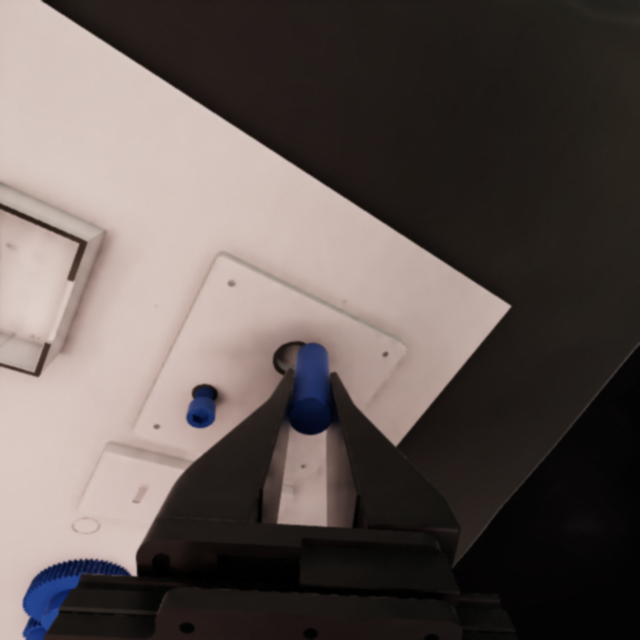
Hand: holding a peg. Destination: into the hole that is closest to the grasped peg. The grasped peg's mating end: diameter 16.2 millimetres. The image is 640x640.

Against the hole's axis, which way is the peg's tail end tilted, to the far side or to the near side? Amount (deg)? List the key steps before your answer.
If it were straight, the peg would be seen about 34° from end-on
It's seen about 26° from end-on
Its tail end leans 34 - 26 = 8° to the near side, so its leading end points to the far side
So: 8 degrees to the near side
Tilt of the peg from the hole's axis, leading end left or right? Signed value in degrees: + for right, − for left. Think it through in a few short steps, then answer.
Leading end at (312, 357)
50 mm back along its center line: (310, 418)
If it were straight, that would be at (335, 428)
The difference has a component of 21.4 px left
At about 2.72 px/mm, that's 21.4 / 2.72 = 7.9 mm
Its tail end leans asin(7.9 / 50) = 9° that way, so its leading end points right
So: 9
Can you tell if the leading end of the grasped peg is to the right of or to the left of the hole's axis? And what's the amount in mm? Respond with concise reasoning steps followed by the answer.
Leading end at (312, 357), hole at (293, 359)
Gap along the axis ≈ 7.1 mm
Pushed straight in, it lands at (310, 349)
Its miss has a component of 18.3 px right
Scale that way ≈ 1.93 px/mm
Offset = 18.3 / 1.93 = 9.5 mm
So: 9.5 mm right
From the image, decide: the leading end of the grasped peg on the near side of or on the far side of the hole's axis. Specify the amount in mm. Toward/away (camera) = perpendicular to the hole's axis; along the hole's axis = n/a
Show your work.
Leading end at (312, 357), hole at (293, 359)
Gap along the axis ≈ 7.1 mm
Pushed straight in, it lands at (310, 349)
Its miss has a component of 4.8 px to the near side
Scale that way ≈ 1.62 px/mm
Offset = 4.8 / 1.62 = 3.0 mm
So: 3.0 mm to the near side
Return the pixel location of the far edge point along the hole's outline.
(297, 372)
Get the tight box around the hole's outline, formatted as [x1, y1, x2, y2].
[277, 345, 310, 373]
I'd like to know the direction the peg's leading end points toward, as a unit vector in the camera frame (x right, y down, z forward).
[-0.01, -0.34, 0.94]
